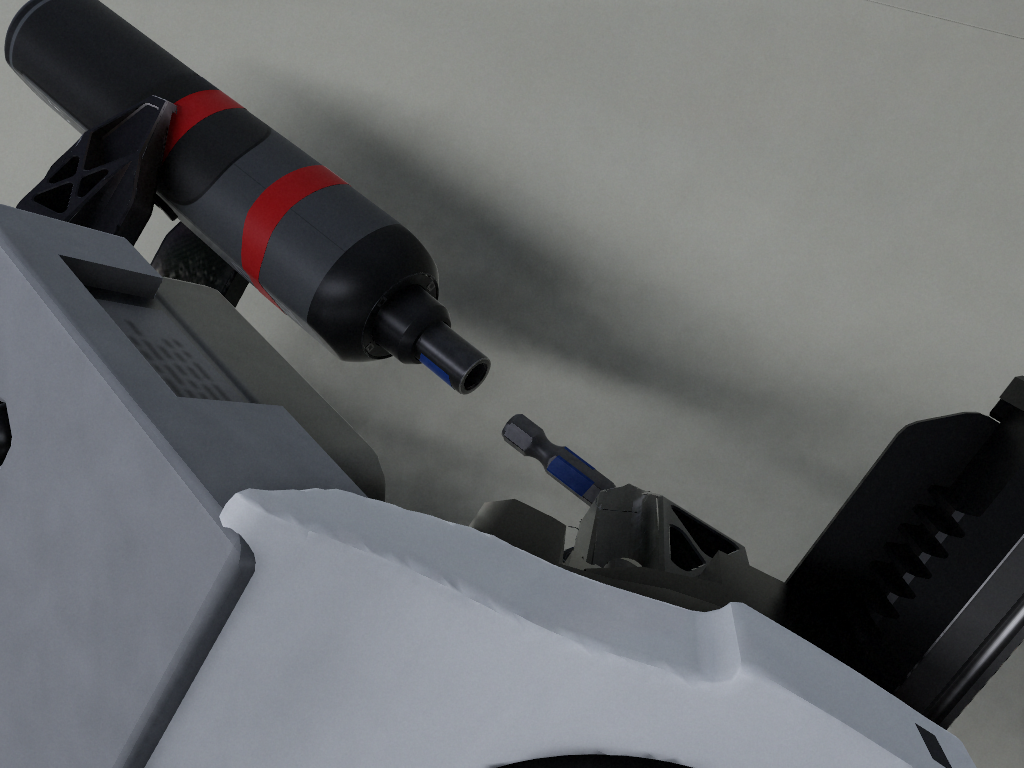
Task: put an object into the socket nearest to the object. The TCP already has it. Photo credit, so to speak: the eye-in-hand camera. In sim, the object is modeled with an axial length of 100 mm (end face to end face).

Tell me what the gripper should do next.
Tilt the object's back end 6° toward the viewer, pivoting on its leading end. Shift the object 3.4 mm toward the top of the picture and 3.1 mm away from the viewer. Then guide it straight in.
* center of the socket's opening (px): [475, 376]
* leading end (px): [509, 424]
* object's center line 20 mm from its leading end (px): [583, 480]
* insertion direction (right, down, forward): [-0.72, -0.57, 0.38]
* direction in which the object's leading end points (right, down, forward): [-0.77, -0.57, 0.28]
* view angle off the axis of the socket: 65°
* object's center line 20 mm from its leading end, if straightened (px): [579, 481]
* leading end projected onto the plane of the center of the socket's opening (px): [461, 384]
